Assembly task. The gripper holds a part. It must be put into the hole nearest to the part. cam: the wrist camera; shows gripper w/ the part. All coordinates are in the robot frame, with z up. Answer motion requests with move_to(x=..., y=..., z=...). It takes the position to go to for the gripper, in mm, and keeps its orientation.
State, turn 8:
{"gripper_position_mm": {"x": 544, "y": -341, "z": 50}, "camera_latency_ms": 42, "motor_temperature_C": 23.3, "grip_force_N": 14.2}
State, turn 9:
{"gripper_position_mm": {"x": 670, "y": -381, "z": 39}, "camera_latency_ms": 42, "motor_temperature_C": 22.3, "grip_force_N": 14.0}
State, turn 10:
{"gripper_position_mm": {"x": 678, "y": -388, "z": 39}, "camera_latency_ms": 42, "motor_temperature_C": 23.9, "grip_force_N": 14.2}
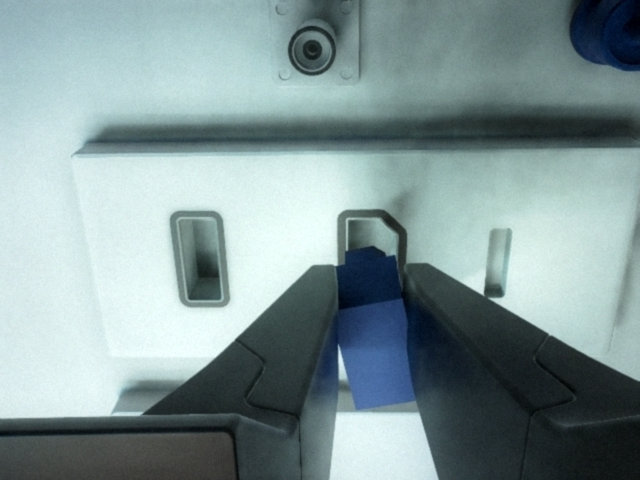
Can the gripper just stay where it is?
move_to(x=678, y=-388, z=39)
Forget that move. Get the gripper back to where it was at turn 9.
move_to(x=670, y=-381, z=39)
